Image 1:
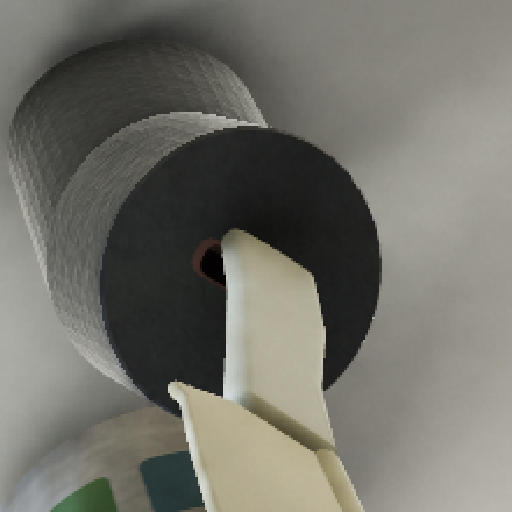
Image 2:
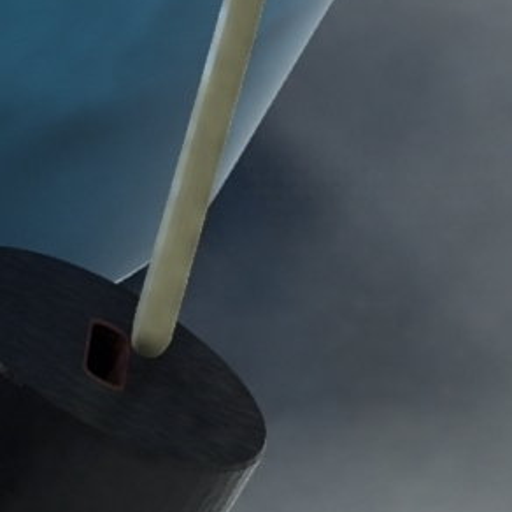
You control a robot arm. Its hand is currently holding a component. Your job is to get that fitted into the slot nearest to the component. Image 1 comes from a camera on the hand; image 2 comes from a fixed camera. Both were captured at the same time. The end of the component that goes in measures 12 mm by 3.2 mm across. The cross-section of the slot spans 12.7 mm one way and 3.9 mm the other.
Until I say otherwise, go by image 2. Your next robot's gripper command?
Tilt the component's tail end 15° right and 16° to the near side, pivoting on its leading end. Shift the component 3.3 mm left. Then push it straight in.
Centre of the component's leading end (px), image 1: (266, 258)
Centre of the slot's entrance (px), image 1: (246, 279)
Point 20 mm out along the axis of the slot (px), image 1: (320, 309)
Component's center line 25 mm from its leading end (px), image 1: (279, 304)
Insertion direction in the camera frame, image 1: [-0.34, -0.14, 0.93]
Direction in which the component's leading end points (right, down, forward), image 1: [0.03, -0.18, 0.98]
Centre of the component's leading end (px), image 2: (144, 356)
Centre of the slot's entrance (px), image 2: (107, 354)
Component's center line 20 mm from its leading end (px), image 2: (200, 158)
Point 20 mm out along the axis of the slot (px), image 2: (205, 187)
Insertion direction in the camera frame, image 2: [-0.50, 0.79, 0.35]
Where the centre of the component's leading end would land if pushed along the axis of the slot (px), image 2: (136, 370)
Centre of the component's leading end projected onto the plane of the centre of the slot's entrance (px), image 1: (260, 256)
